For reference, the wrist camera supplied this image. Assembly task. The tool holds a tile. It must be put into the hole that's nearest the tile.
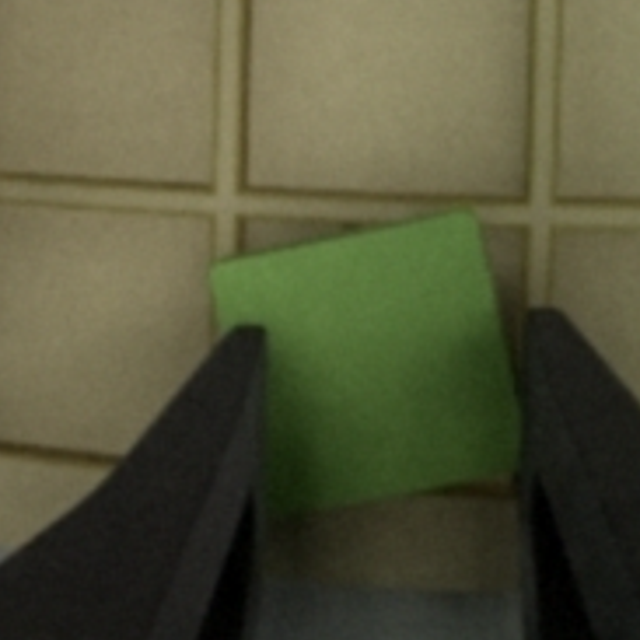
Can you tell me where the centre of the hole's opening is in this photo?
(376, 360)
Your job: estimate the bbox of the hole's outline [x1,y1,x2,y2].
[234, 219, 525, 493]
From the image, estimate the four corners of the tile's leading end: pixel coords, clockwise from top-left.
(212, 257), (475, 201), (531, 455), (273, 505)
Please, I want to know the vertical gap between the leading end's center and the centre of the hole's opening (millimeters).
0.9 mm
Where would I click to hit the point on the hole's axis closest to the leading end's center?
(375, 362)
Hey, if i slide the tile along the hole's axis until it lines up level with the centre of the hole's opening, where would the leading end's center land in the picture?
(373, 357)
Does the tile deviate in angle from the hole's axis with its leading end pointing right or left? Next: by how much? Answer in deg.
Left, 0.2°
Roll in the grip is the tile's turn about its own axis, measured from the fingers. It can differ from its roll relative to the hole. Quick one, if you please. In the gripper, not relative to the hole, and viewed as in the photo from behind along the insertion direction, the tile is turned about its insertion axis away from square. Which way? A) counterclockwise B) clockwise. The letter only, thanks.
A
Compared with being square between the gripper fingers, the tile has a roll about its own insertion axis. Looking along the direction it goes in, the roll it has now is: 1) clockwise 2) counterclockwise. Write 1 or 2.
2
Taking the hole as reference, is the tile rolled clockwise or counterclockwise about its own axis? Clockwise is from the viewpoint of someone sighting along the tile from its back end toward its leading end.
Counterclockwise
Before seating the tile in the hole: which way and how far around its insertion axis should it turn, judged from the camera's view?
clockwise 14.6°
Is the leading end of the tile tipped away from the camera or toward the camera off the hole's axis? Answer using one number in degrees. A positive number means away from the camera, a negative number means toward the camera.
1.1
